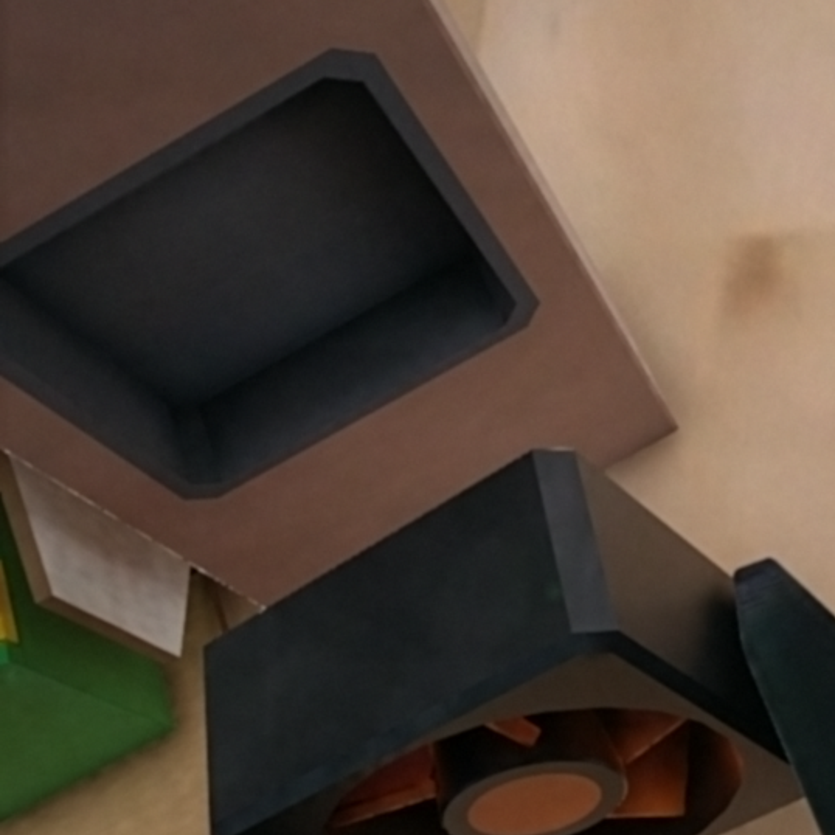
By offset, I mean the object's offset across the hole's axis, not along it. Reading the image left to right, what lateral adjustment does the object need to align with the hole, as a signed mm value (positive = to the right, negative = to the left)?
-10.7 mm
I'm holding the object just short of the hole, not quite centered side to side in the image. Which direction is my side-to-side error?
Rightward.
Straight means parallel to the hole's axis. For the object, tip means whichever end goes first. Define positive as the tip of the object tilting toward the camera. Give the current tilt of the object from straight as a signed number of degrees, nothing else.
-7
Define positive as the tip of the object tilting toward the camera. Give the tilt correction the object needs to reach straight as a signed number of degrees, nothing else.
7
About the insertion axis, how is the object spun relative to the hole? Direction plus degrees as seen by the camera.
CCW 13°
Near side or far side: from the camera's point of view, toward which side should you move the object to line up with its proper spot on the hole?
Near side
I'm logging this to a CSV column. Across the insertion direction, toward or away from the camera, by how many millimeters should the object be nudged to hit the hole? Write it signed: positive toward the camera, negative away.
10.5
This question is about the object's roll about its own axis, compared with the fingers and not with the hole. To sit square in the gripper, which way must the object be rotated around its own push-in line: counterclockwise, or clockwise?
It must be rotated clockwise, by 10 degrees.
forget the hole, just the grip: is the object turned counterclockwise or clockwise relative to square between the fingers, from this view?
counterclockwise
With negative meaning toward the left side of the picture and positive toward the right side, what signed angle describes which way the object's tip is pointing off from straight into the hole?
+10°
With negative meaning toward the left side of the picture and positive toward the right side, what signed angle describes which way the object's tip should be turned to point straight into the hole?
-10°
